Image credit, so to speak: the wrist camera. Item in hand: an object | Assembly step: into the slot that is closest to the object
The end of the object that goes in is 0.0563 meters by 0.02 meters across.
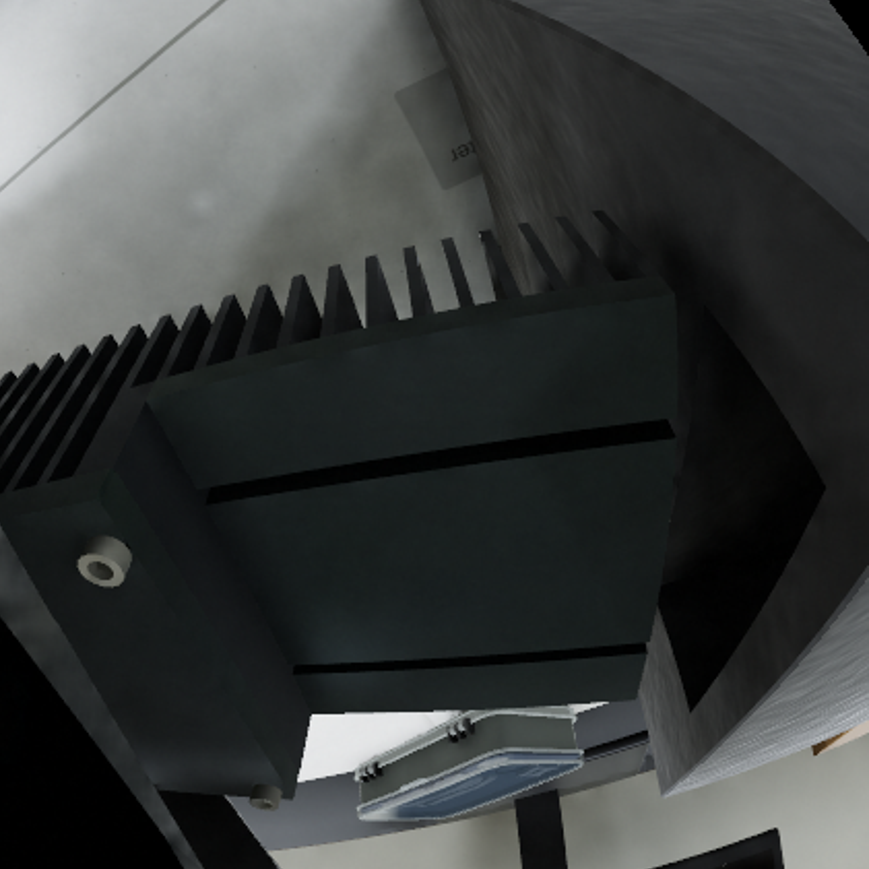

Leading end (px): (644, 486)
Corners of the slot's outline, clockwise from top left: (704, 304), (826, 487), (690, 714), (651, 588)
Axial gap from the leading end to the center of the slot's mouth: 7.7 mm
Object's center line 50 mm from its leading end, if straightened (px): (253, 601)
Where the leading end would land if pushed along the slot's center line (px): (698, 468)
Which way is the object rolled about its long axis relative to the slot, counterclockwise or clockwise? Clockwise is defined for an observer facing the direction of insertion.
Counterclockwise
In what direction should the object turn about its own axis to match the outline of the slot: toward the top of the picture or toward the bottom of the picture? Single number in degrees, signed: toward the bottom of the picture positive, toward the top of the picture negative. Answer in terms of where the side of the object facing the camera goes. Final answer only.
14
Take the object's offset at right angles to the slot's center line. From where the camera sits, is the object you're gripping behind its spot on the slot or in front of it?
In front
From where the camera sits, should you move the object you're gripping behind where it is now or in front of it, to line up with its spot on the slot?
Behind
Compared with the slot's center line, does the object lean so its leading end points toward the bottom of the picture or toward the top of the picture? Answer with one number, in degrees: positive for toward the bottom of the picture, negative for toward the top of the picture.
10
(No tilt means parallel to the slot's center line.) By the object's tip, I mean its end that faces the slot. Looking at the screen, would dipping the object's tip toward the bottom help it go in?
No
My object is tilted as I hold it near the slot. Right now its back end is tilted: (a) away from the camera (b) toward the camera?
a
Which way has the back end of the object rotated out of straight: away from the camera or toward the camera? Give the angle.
Away from the camera, 5°
